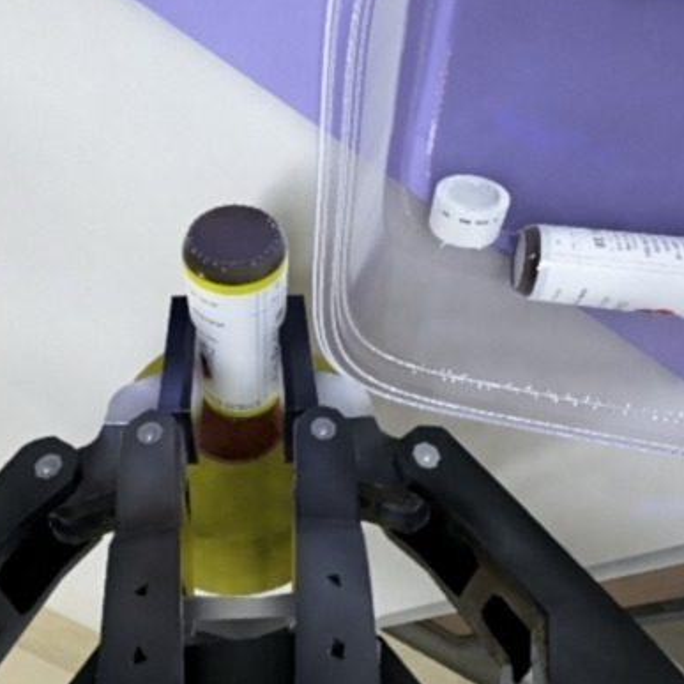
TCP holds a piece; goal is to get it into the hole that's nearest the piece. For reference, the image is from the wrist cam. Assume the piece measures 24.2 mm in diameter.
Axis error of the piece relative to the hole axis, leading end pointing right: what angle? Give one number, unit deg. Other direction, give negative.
0
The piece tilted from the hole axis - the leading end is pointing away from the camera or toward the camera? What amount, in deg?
Away, 6°
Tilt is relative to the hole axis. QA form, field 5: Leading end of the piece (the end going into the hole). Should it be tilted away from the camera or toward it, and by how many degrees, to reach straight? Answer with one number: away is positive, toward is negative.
-6°
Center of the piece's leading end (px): (242, 399)
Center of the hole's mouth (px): (236, 417)
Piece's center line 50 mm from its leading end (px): (237, 293)
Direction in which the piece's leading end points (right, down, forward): [0.00, 0.69, 0.72]
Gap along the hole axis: 6 mm
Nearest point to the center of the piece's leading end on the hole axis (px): (235, 406)
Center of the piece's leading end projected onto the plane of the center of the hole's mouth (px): (243, 410)
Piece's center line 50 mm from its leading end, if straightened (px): (237, 278)
